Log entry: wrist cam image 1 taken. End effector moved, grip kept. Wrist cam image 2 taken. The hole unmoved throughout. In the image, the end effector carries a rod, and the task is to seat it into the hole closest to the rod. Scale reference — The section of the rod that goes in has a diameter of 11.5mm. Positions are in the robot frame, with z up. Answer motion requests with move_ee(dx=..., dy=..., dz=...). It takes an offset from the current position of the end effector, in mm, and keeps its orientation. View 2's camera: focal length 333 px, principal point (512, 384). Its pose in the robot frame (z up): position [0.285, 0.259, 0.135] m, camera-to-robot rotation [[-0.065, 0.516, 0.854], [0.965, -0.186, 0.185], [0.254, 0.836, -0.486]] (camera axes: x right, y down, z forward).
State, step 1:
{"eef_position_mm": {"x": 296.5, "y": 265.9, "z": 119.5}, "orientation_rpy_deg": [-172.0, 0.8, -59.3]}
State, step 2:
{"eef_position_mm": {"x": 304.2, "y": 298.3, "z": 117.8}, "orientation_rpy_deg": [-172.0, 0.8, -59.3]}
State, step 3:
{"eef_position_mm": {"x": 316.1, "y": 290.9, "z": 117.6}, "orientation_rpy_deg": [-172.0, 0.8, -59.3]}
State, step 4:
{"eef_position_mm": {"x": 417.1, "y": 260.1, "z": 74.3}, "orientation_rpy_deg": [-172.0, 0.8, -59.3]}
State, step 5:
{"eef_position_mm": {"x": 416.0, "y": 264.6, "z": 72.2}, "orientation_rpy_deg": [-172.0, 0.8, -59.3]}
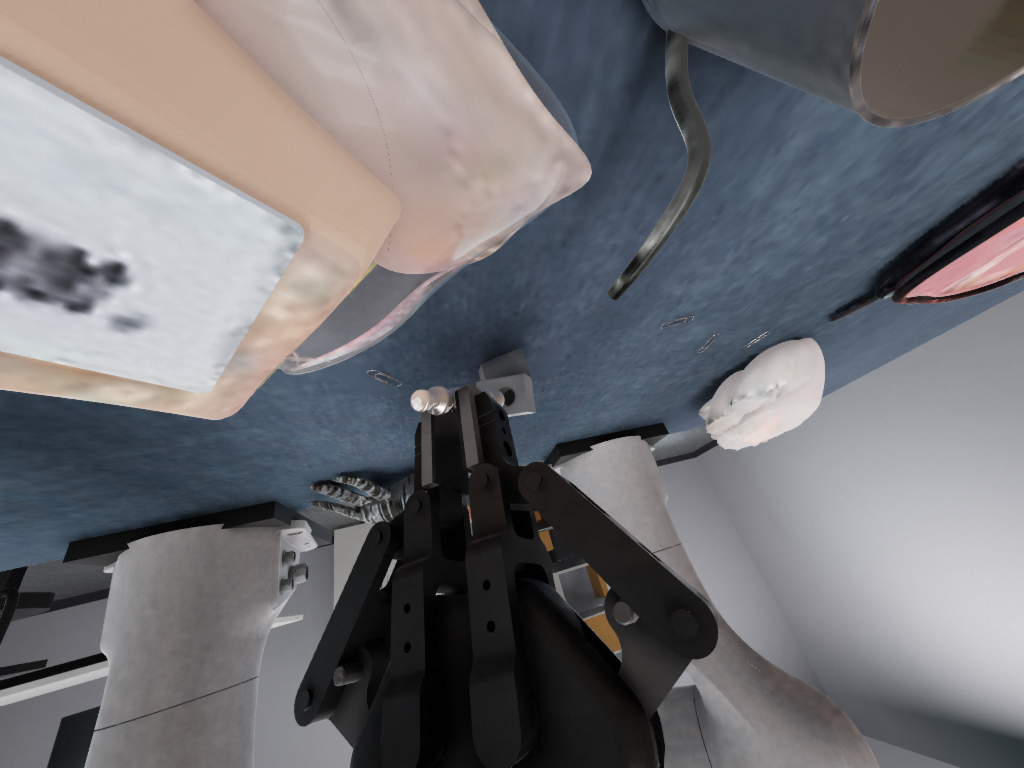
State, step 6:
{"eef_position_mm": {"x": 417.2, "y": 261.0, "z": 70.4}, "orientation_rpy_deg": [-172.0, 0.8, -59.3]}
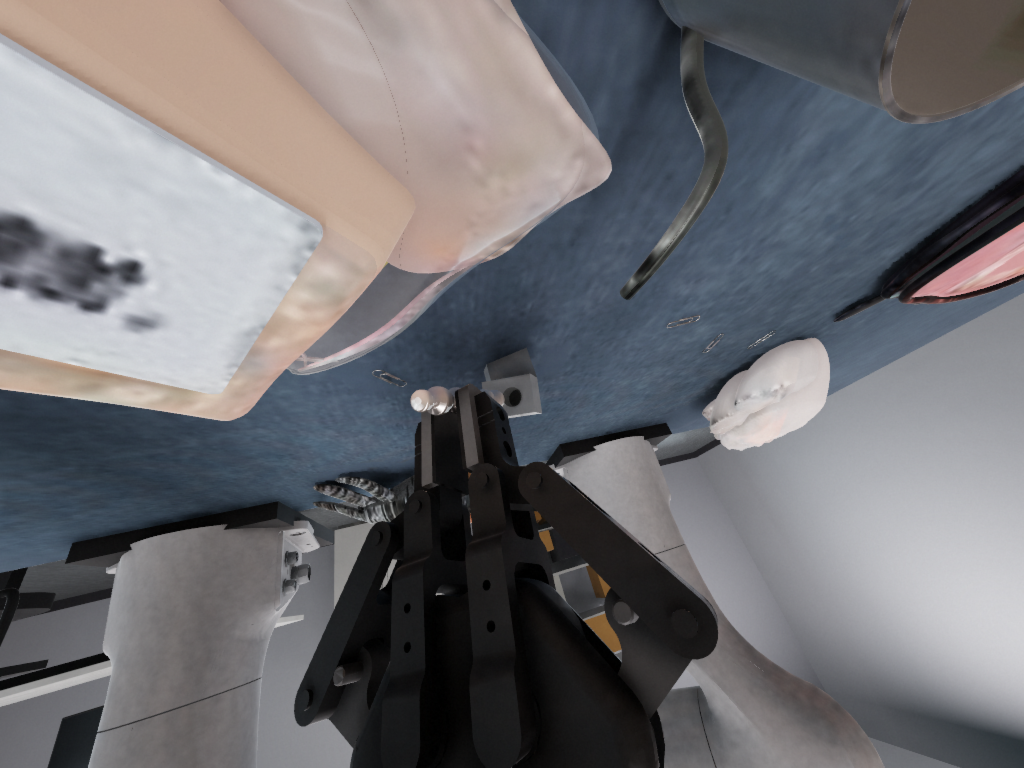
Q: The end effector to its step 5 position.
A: move_ee(dx=-1.2, dy=3.6, dz=1.8)

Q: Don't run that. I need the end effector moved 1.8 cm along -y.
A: move_ee(dx=0.0, dy=-18.0, dz=0.0)
